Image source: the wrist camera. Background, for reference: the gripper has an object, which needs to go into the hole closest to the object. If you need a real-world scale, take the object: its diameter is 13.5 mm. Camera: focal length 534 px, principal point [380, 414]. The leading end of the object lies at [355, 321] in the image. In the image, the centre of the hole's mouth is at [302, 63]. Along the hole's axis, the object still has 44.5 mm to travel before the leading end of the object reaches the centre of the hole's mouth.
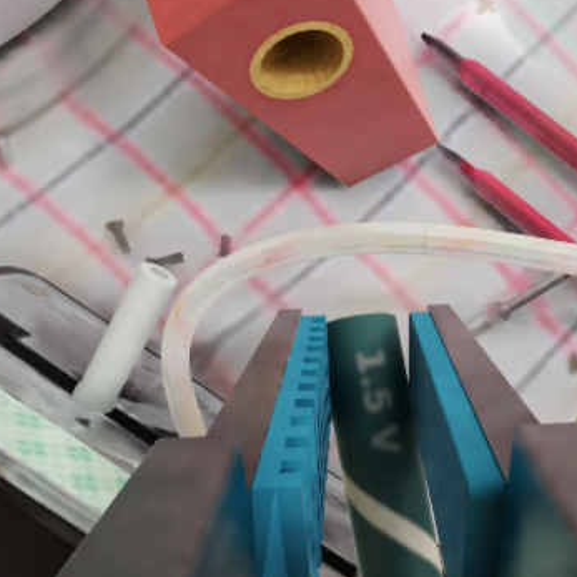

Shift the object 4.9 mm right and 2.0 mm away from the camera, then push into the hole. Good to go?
No. Tilt the object's tail end 8 degrees right, pivoting on its leading end. Then make that move, and push it straight in.

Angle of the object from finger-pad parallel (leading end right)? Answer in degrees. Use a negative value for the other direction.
-8
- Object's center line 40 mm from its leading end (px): [398, 559]
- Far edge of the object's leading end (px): [359, 328]
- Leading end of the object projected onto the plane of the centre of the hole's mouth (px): [272, 66]
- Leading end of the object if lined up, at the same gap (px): [384, 314]
